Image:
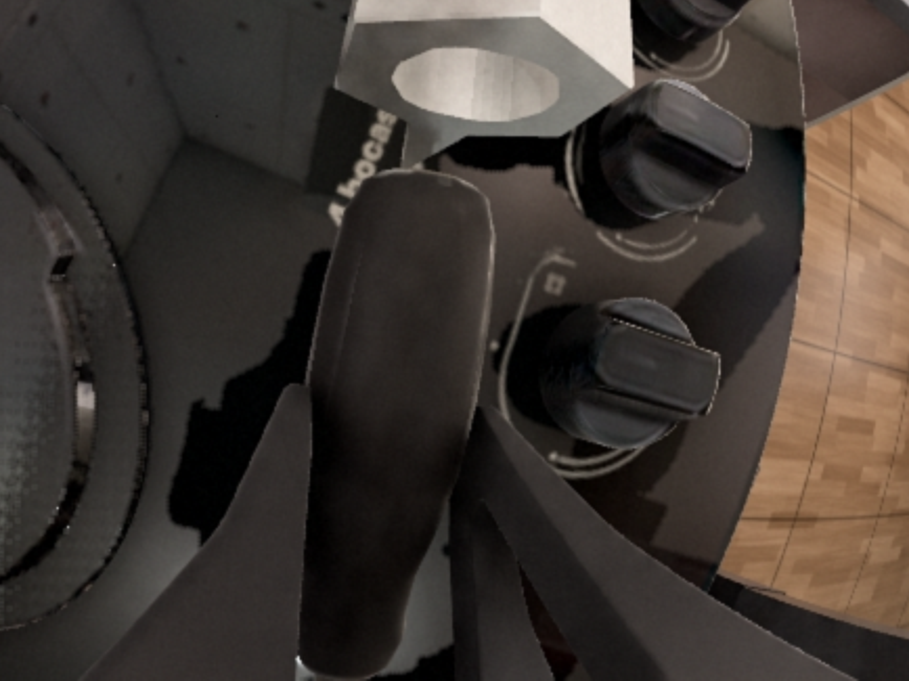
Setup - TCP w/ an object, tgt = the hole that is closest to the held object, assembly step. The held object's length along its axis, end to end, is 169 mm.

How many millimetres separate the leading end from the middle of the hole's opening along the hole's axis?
16.3 mm

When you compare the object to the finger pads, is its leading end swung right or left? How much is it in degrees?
0°

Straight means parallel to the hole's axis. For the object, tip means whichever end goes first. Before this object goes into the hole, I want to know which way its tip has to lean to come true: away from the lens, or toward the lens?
Away from the lens

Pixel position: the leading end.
(426, 176)

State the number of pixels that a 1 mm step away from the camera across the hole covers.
2.4

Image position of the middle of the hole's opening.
(475, 89)

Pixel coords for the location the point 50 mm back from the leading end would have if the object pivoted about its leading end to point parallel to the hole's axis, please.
(381, 487)

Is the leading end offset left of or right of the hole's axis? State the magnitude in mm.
Left, 6.3 mm

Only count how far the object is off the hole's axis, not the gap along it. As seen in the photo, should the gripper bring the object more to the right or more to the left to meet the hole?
It should bring it more to the right.

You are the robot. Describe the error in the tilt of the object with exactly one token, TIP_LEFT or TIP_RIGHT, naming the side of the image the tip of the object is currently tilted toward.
TIP_RIGHT

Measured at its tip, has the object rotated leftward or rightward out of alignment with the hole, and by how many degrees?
Rightward, 2°
